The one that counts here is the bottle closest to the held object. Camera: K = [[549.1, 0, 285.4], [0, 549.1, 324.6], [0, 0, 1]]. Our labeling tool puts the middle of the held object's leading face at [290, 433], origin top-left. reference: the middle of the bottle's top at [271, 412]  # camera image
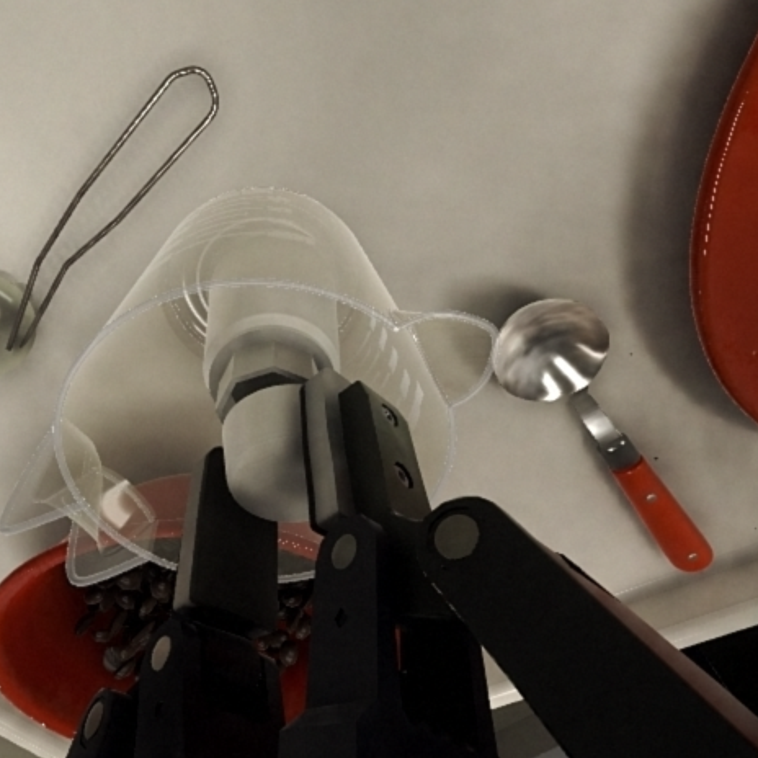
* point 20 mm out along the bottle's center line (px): [271, 474]
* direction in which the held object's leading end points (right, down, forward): [-0.04, -0.61, 0.79]
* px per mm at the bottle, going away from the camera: 3.3
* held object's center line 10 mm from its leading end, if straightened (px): [291, 464]
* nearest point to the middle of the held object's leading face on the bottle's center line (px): [271, 419]
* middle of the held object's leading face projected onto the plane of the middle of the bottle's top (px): [290, 426]
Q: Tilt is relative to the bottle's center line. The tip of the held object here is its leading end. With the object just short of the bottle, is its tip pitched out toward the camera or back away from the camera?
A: Out toward the camera
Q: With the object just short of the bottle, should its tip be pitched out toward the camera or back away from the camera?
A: Back away from the camera
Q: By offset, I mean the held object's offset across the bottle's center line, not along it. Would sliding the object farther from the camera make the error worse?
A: Yes
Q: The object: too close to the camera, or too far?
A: Too far
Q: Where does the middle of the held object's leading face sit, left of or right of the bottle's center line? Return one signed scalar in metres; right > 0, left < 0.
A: +0.004
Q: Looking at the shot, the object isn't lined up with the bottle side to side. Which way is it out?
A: Right
